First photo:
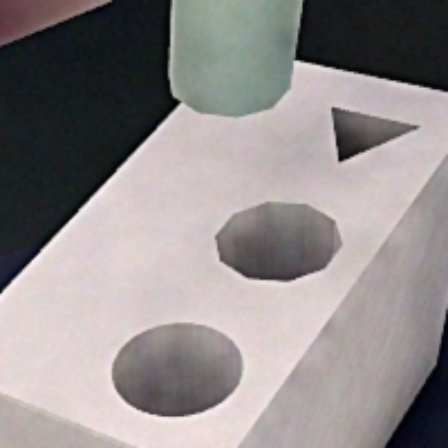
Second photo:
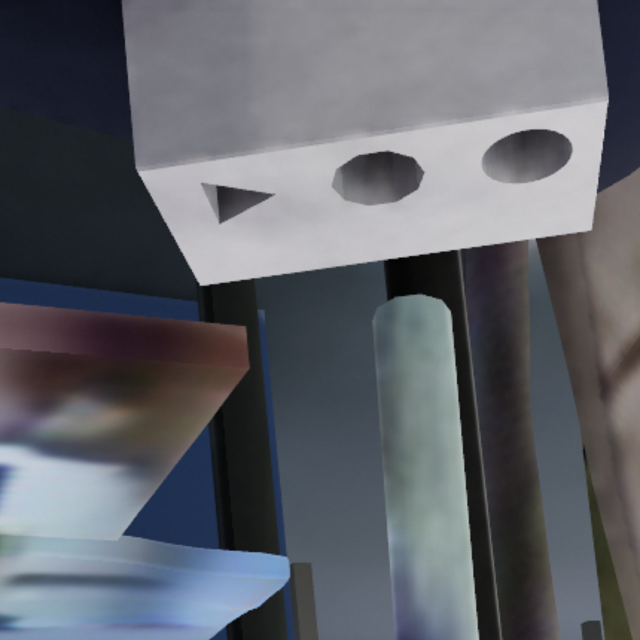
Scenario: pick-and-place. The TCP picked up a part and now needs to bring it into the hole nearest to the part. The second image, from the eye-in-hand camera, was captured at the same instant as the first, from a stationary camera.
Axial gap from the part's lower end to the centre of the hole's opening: 21 mm
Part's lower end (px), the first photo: (228, 81)
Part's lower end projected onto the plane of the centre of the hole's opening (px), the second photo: (398, 192)
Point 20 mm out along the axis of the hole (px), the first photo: (281, 87)
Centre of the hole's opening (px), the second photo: (378, 179)

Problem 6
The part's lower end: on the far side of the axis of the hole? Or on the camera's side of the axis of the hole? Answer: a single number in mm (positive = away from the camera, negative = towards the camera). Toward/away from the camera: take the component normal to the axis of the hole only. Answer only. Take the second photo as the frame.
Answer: 5

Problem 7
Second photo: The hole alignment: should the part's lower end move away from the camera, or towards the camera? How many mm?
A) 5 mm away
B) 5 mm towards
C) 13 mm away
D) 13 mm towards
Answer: B
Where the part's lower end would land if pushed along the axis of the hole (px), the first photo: (231, 244)

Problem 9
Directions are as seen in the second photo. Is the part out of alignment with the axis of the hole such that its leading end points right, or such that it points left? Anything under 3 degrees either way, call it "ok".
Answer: ok

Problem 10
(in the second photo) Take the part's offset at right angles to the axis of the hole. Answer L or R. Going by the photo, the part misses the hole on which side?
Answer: R

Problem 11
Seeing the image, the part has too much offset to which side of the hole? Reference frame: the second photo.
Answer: The right

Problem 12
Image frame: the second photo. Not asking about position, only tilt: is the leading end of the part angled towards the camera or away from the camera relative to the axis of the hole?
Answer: Away

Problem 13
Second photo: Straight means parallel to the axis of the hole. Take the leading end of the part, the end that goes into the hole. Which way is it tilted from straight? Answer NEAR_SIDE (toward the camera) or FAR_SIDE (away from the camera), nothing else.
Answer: FAR_SIDE
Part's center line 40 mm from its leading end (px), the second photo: (429, 547)
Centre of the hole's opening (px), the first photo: (277, 240)
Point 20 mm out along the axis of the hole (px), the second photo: (390, 297)
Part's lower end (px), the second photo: (411, 316)

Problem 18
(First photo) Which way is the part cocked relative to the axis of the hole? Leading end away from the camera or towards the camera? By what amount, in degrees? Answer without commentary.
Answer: Away, 2 degrees

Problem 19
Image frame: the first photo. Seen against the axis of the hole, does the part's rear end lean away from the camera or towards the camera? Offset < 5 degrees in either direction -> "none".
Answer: none
